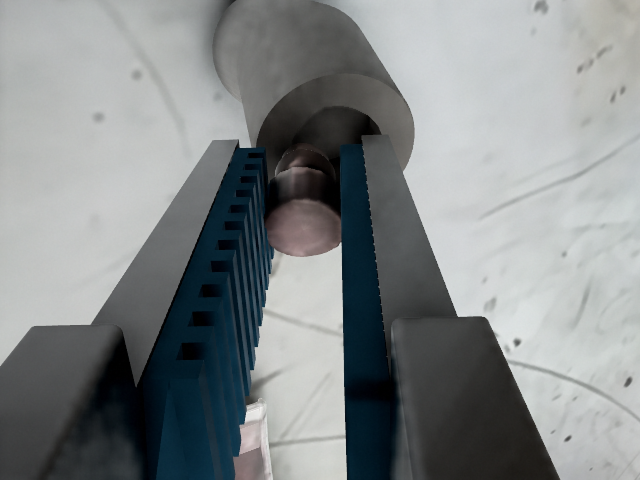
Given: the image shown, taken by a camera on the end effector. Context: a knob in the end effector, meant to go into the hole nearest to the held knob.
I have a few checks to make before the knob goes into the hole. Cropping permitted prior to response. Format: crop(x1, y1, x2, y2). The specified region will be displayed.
crop(160, 0, 470, 310)
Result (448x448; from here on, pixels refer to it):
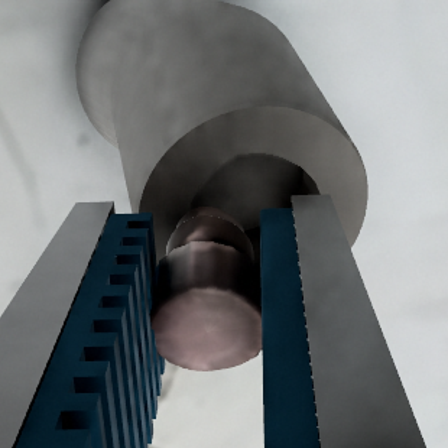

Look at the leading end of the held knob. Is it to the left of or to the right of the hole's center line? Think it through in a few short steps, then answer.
Leading end at (209,234), hole at (254,216)
Gap along the axis ≈ 2.0 mm
Pushed straight in, it lands at (206,223)
Its miss has a component of 48.3 px to the left
Scale that way ≈ 9.72 px/mm
Offset = 48.3 / 9.72 = 5.0 mm
Final answer: left

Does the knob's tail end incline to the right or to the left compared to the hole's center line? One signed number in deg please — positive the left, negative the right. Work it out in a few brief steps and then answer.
Leading end at (209,234)
10 mm back along its center line: (206,302)
If it were straight, that would be at (228,292)
The difference has a component of 24.1 px to the left
At about 10.74 px/mm, that's 24.1 / 10.74 = 2.2 mm
Its tail end leans asin(2.2 / 10) = 13° that way, so its leading end points to the right
Final answer: 13

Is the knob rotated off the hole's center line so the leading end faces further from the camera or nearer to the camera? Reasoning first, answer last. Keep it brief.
Leading end at (209,234)
10 mm back along its center line: (206,302)
If it were straight, that would be at (228,292)
The difference has a component of 4.3 px further from the camera
At about 8.5 px/mm, that's 4.3 / 8.5 = 0.5 mm
Its tail end leans asin(0.5 / 10) = 3° that way, so its leading end points nearer to the camera
Final answer: nearer
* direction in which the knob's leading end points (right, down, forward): [0.01, -0.72, 0.69]
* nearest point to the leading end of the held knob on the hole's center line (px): (258,226)
